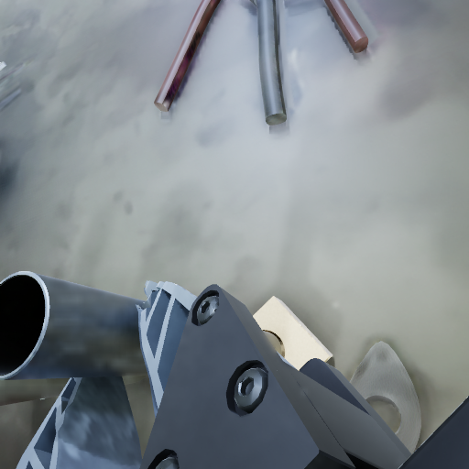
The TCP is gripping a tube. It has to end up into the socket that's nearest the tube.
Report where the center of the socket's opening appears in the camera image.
[264, 351]
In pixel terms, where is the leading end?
[263, 350]
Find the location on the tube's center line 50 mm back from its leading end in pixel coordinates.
[227, 347]
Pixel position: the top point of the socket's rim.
[263, 329]
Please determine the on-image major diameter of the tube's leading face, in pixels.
40 px
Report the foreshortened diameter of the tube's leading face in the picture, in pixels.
36 px
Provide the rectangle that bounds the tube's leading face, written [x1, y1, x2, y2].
[246, 331, 281, 371]
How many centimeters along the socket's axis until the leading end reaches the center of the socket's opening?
Can't tell exactly when looking along the axis: probably 0.00 to 1.60 cm. A look from the side would settle it.
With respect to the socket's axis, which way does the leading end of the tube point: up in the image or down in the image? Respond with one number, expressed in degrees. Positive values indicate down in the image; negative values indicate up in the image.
2.7
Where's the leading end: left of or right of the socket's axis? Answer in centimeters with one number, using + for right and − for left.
0.03
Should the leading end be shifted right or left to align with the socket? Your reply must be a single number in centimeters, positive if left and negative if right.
0.03
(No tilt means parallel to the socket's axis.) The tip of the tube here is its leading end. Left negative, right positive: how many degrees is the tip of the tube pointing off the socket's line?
6.5°
